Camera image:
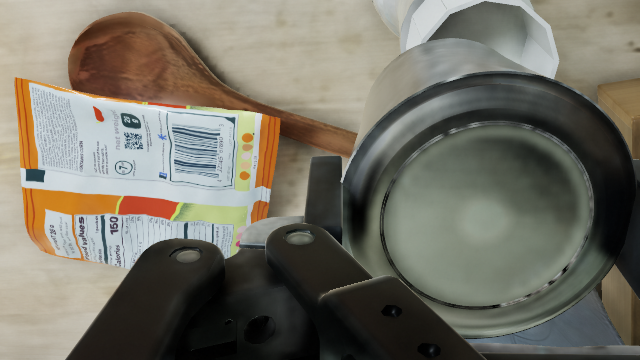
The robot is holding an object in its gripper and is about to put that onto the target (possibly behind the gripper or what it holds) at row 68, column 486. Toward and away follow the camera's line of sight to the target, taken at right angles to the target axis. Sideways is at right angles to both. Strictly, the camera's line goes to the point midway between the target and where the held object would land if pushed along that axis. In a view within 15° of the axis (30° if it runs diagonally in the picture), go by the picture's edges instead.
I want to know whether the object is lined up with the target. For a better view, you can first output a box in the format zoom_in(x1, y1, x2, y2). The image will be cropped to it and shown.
zoom_in(270, 0, 630, 360)
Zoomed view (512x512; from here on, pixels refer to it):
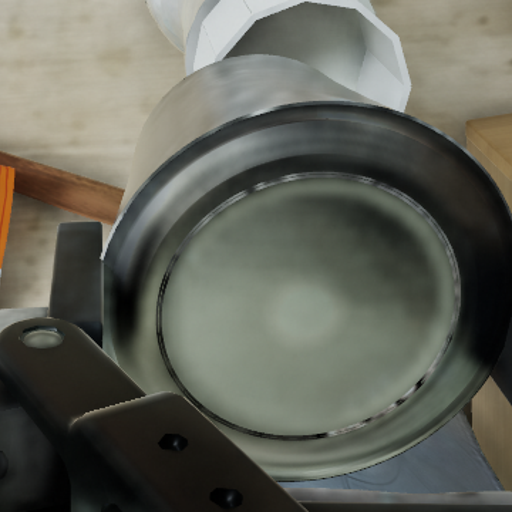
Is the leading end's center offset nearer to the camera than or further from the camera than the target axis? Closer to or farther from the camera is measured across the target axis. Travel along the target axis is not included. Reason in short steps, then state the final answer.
Leading end at (248, 170), target at (307, 97)
Gap along the axis ≈ 12.1 mm
Pushed straight on, it lands at (241, 150)
Its miss has a component of 18.3 px further from the camera
Scale that way ≈ 4.4 px/mm
Offset = 18.3 / 4.4 = 4.2 mm
So: Further
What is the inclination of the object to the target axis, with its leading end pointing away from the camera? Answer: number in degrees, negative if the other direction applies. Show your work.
If it were straight, the object would be seen about 22° from end-on
It's seen about 23° from end-on
Its tail end leans 23 - 22 = 1° further from the camera, so its leading end points nearer to the camera
So: -1
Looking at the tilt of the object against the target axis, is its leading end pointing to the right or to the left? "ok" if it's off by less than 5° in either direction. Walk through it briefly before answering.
Leading end at (248, 170)
50 mm back along its center line: (295, 280)
If it were straight, that would be at (288, 279)
The difference has a component of 5.3 px to the right
At about 6.36 px/mm, that's 5.3 / 6.36 = 0.8 mm
Its tail end leans asin(0.8 / 50) = 1° that way, so its leading end points to the left
So: ok
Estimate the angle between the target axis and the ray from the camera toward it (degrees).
20°
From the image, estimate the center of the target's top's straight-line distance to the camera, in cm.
21.7 cm
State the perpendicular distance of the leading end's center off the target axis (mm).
17.7 mm
